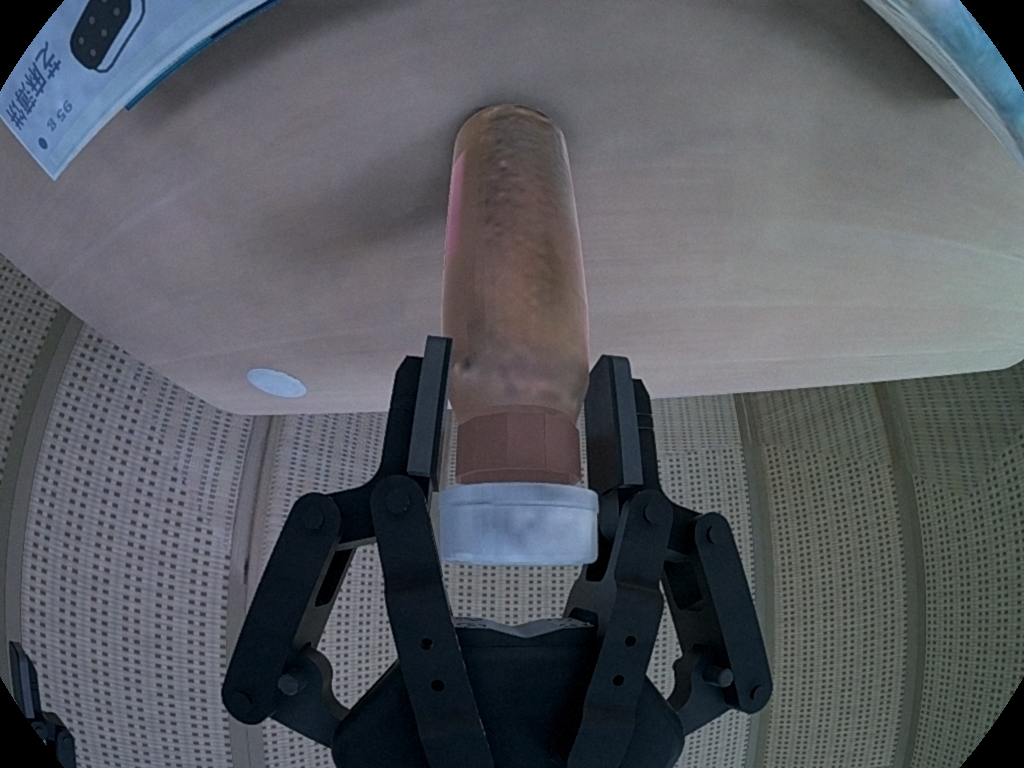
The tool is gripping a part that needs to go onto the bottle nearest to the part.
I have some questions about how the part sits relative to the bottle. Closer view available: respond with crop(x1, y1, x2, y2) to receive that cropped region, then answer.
crop(360, 360, 650, 650)
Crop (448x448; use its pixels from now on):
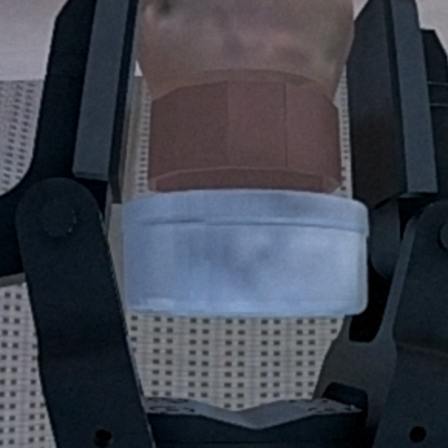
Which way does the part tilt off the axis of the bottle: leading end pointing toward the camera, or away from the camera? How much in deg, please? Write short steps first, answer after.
If it were straight, the part would be seen about 81° from end-on
It's seen about 80° from end-on
Its back end leans 81 - 80 = 1° toward the camera, so its leading end points away from the camera
So: away, 1°
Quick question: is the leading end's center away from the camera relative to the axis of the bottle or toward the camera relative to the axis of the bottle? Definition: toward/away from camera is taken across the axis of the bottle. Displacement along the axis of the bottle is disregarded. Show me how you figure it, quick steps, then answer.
Leading end at [244, 213], bottle at [243, 189]
Gap along the axis ≈ 5.2 mm
Pushed straight on, it lands at [244, 183]
Its miss has a component of 6.6 px toward the camera
Scale that way ≈ 1.16 px/mm
Offset = 6.6 / 1.16 = 5.7 mm
So: toward
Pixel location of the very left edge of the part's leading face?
[123, 210]
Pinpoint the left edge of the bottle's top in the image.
[145, 187]
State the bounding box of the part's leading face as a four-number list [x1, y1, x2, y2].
[122, 188, 367, 229]
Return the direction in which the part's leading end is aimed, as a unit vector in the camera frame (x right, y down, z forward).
[0.01, -0.90, 0.43]
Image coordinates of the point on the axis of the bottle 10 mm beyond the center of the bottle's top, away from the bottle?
[242, 244]
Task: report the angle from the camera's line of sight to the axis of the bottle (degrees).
79°
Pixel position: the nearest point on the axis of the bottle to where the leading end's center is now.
[242, 218]
